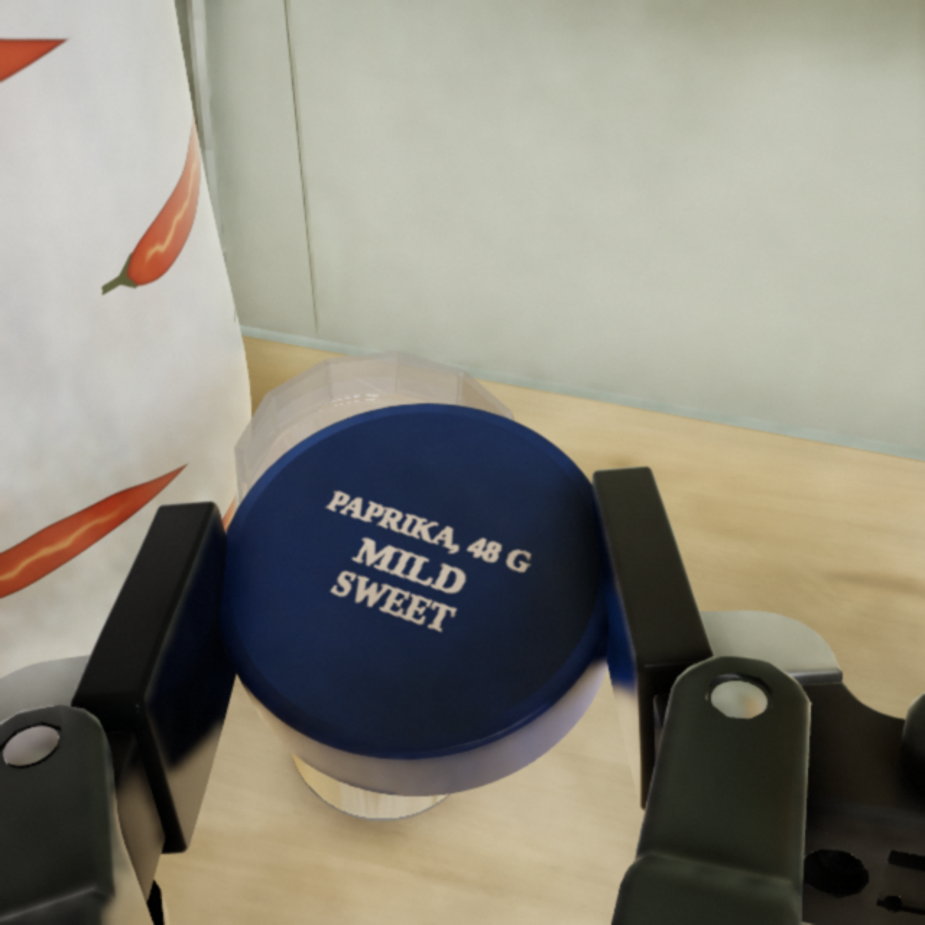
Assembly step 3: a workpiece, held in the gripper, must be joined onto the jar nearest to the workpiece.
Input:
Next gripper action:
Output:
Swing the workpiece's tail end 7 deg right and 2 deg farther from the camera, pivoting on its bottom. Shift the workpiece 0.58 cm left and 2.84 cm farther from the camera. Then guide it straight on.
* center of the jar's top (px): [381, 458]
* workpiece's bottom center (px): [424, 608]
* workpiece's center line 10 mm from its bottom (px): [414, 571]
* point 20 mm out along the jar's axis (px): [378, 369]
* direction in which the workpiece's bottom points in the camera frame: [0.09, 0.57, 0.82]
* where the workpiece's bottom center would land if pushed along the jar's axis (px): [423, 624]
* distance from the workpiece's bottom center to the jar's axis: 2.90 cm
